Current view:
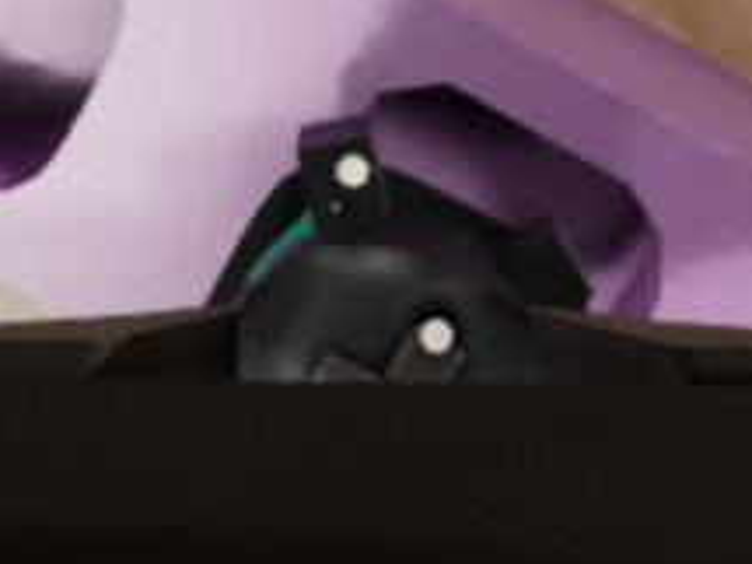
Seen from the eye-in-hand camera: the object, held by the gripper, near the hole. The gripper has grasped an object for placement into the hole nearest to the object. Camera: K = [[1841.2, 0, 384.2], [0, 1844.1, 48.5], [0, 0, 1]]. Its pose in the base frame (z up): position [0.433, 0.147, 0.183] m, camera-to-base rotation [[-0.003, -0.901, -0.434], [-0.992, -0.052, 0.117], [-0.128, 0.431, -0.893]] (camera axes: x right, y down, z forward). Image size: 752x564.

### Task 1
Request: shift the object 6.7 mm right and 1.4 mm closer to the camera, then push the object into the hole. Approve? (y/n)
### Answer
No. Tilt the object's back end 5 degrees left and 13 degrees farther from the camera, pivoting on its leading end. Then make that move, and slide it straight in.
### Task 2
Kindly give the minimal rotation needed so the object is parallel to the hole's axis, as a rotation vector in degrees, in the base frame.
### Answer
[-7, -12, 0]
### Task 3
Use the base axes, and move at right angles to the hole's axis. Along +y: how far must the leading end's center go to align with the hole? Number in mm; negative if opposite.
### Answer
-6.9
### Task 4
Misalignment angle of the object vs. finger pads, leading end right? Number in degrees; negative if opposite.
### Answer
0
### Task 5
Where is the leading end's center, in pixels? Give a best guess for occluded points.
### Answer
(392, 328)
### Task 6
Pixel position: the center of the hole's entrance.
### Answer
(467, 282)
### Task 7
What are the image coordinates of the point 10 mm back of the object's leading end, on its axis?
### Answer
(392, 368)
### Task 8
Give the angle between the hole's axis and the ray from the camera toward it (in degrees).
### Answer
33 degrees
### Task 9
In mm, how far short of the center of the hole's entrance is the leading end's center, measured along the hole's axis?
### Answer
8.7 mm
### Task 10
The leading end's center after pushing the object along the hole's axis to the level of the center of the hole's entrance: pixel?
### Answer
(402, 281)
